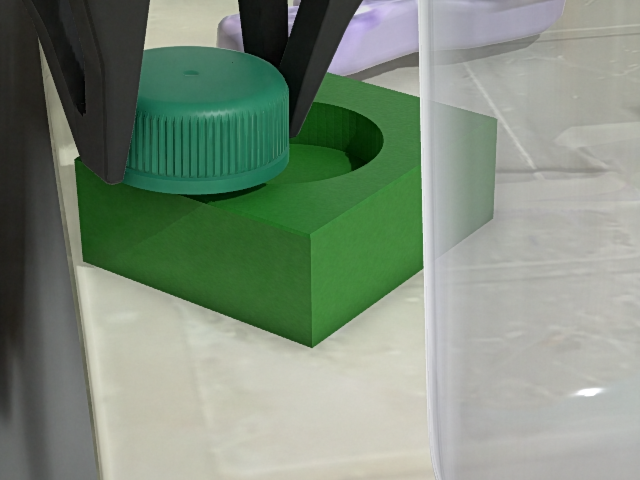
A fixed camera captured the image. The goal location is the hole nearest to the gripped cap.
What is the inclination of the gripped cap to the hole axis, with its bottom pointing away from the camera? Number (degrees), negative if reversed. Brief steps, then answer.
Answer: Bottom at [191, 154]
10 mm back along its center line: [191, 112]
If it were straight, that would be at [189, 113]
The difference has a component of 0.8 px farther from the camera
At about 1.85 px/mm, that's 0.8 / 1.85 = 0.4 mm
Its tail end leans asin(0.4 / 10) = 2° that way, so its bottom points closer to the camera
Final answer: -2

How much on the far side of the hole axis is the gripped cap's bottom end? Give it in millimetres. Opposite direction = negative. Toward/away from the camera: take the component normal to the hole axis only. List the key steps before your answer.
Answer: Bottom at [191, 154], hole at [284, 140]
Gap along the axis ≈ 2.6 mm
Pushed straight in, it lands at [192, 165]
Its miss has a component of 22.4 px closer to the camera
Scale that way ≈ 1.88 px/mm
Offset = 22.4 / 1.88 = 11.9 mm
Final answer: -11.9

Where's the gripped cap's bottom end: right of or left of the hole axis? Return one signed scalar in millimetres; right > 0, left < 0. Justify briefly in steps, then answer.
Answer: Bottom at [191, 154], hole at [284, 140]
Gap along the axis ≈ 2.6 mm
Pushed straight in, it lands at [192, 165]
Its miss has a component of 92.7 px left
Scale that way ≈ 4.45 px/mm
Offset = 92.7 / 4.45 = 20.8 mm
Final answer: -20.8
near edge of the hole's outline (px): [288, 183]
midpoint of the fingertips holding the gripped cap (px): [192, 151]
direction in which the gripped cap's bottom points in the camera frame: [-0.04, 0.90, 0.43]
